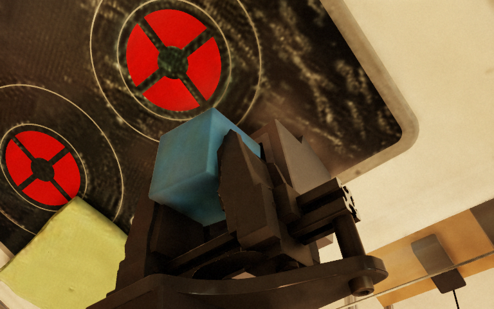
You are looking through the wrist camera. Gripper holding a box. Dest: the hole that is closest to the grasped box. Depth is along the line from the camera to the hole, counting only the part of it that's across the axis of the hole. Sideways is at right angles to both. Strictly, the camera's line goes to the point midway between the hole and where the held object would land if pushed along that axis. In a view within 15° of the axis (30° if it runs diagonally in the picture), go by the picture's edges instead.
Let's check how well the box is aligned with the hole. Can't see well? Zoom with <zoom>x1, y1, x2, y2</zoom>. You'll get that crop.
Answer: <zoom>130, 109, 330, 309</zoom>
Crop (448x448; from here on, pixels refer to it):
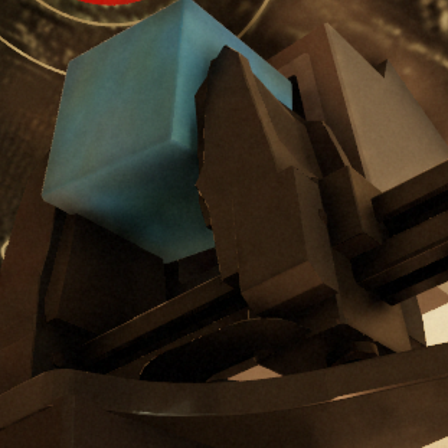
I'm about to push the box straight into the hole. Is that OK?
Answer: Not yet. Turn the box 10 degrees counterclockwise, as seen from its rear end. Then push it straight in.
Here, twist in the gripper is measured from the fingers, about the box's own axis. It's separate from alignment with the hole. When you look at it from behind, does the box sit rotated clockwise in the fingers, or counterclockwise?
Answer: clockwise
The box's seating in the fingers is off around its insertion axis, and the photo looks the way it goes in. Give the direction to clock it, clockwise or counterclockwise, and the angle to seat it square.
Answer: counterclockwise, 9°
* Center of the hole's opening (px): x=239, y=176
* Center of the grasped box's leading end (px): x=230, y=174
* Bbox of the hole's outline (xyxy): [170, 73, 325, 285]
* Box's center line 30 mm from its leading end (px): x=115, y=96
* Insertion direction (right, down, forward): [0.60, 0.48, 0.64]
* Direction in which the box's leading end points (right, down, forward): [0.61, 0.48, 0.63]
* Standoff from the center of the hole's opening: 2 mm
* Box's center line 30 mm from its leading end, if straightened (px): x=116, y=96
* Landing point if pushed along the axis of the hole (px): x=238, y=179
